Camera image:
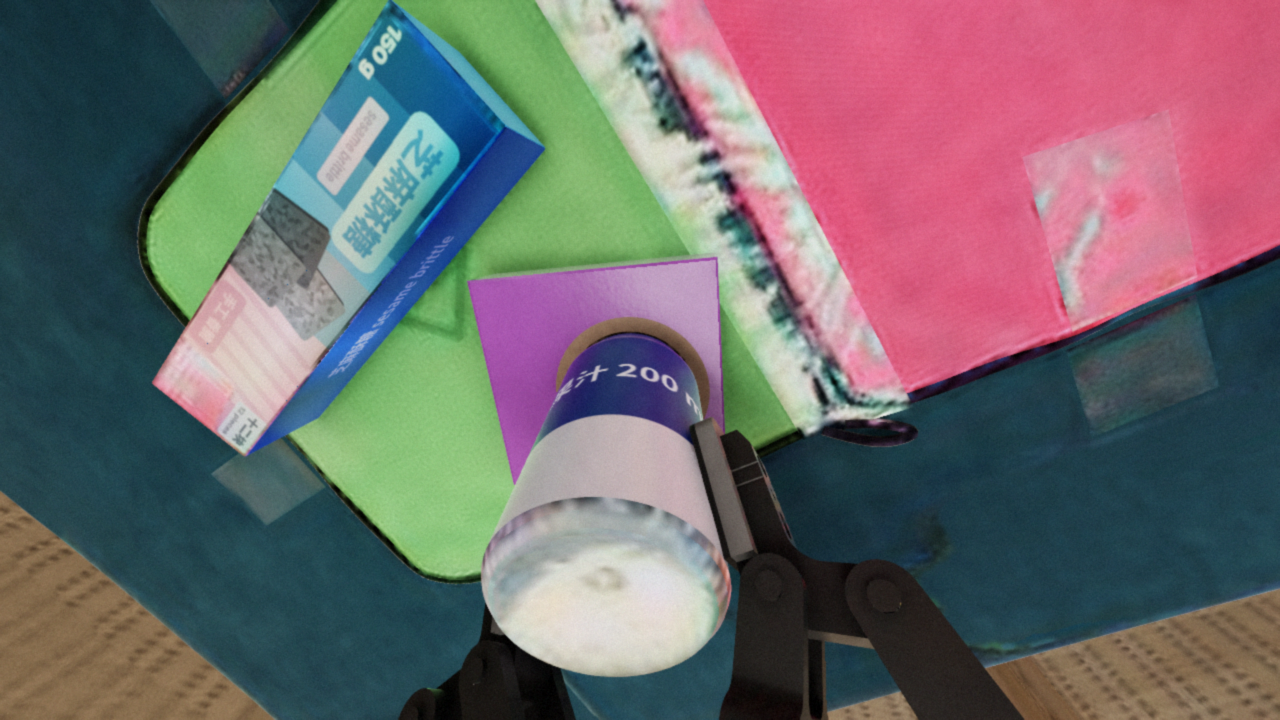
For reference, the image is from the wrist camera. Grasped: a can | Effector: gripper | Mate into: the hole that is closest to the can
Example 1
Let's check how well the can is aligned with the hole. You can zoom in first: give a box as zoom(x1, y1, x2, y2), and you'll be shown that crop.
zoom(370, 190, 900, 720)
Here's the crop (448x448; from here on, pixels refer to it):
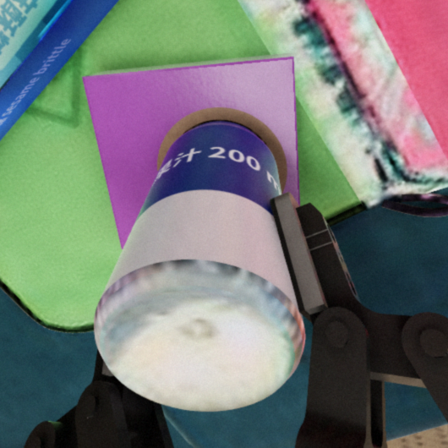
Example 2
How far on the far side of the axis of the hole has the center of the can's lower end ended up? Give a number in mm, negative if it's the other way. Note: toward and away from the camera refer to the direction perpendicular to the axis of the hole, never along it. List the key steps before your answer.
Leading end at [221, 165], hole at [221, 171]
Gap along the axis ≈ 10.0 mm
Pushed straight in, it lands at [223, 158]
Its miss has a component of 13.2 px nearer to the camera
Scale that way ≈ 1.68 px/mm
Offset = 13.2 / 1.68 = 7.9 mm
Answer: -7.9
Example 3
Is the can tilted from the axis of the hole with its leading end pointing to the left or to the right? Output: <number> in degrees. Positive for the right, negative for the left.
-5
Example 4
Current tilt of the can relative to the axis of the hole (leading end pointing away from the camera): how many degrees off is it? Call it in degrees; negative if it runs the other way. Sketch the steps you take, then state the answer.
If it were straight, the can would be seen about 23° from end-on
It's seen about 29° from end-on
Its rear end leans 29 - 23 = 6° further from the camera, so its leading end points nearer to the camera
Answer: -6
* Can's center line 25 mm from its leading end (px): [217, 192]
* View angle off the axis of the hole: 24°
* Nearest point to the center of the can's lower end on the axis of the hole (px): [218, 178]
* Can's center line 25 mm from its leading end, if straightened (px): [214, 186]
